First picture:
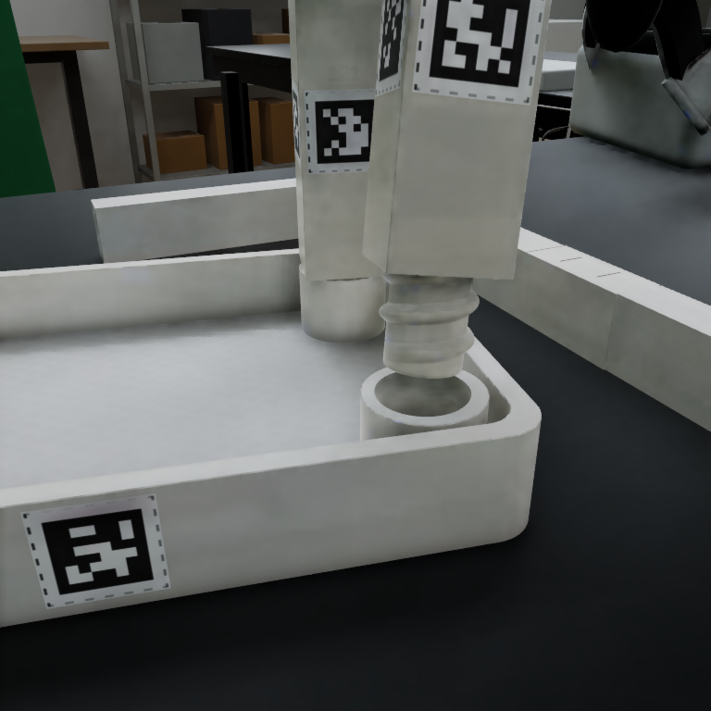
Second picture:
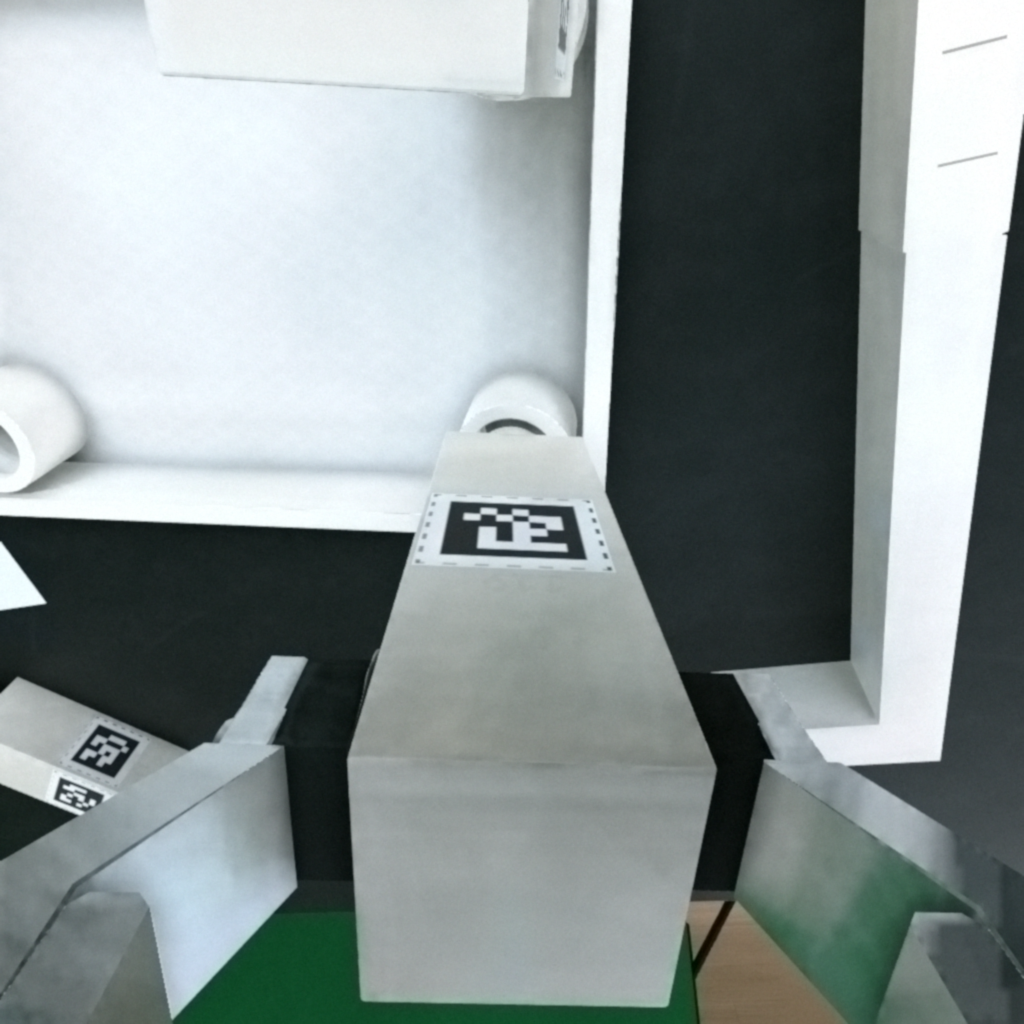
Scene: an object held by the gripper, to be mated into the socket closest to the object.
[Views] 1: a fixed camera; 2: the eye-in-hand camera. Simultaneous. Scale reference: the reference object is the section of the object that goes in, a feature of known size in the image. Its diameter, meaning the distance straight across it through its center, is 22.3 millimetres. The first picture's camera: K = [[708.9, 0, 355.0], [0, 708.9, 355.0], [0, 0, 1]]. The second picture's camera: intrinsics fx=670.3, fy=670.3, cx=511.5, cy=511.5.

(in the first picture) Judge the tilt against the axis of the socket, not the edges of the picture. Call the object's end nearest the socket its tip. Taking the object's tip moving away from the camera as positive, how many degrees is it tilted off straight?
-11.4°
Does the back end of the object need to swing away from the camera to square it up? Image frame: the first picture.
No
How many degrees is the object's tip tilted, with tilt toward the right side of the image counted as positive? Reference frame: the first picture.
-3.6°
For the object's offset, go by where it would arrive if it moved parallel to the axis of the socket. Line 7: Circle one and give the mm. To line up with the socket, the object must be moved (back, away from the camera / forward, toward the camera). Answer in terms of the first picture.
Forward, toward the camera, 2.0 mm
